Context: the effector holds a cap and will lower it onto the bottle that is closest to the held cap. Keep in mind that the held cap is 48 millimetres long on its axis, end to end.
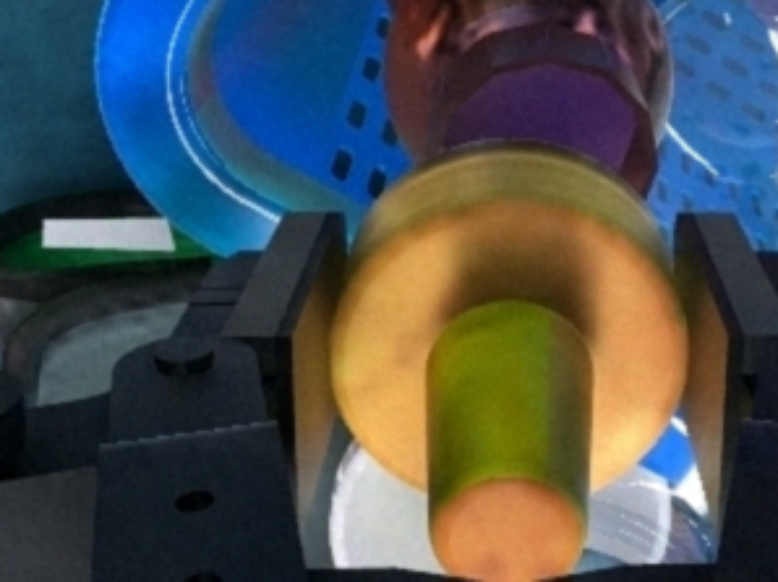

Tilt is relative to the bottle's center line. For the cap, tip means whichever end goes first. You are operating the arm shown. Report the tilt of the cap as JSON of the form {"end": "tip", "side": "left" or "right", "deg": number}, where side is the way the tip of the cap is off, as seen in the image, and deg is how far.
{"end": "tip", "side": "right", "deg": 3}
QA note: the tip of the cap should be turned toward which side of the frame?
Left
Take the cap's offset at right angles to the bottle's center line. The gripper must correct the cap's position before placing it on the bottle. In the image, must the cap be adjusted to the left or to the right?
To the right
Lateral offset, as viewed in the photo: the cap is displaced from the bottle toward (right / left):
Left
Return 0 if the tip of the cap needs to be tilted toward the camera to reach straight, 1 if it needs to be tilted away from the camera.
0
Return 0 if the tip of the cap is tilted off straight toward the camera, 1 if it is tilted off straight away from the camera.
1
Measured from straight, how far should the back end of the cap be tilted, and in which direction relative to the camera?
2°, away from the camera
